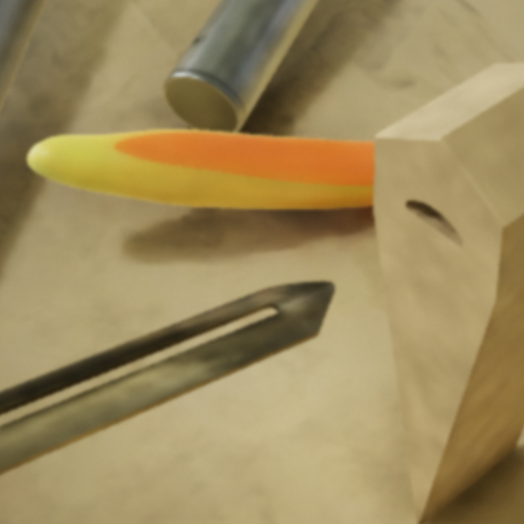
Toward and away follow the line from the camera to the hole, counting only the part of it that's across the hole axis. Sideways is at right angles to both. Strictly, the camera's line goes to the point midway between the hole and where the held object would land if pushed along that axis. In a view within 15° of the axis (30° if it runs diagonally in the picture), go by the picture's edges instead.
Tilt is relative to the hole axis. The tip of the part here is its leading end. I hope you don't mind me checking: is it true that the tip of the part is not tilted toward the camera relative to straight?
Yes

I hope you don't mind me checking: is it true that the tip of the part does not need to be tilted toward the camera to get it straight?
No

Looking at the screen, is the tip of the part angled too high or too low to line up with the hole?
Too low

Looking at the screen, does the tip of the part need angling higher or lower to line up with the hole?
Higher

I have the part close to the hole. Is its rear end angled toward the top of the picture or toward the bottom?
Top
